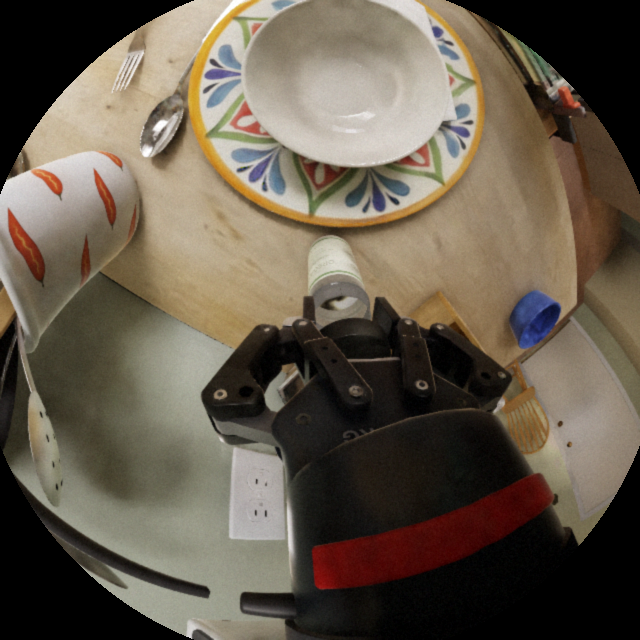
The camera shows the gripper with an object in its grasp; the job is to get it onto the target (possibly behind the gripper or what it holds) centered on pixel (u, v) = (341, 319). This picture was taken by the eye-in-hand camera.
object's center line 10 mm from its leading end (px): (351, 357)
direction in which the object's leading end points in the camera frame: [-0.06, -0.68, 0.73]
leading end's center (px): (349, 345)
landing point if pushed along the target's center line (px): (345, 323)
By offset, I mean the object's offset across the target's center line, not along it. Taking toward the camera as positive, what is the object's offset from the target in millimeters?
-4.7 mm
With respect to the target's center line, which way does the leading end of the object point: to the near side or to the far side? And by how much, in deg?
2 deg to the near side
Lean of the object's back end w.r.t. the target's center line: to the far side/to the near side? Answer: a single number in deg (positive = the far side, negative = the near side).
2
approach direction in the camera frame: [-0.05, -0.66, 0.75]
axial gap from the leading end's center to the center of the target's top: 21.6 mm
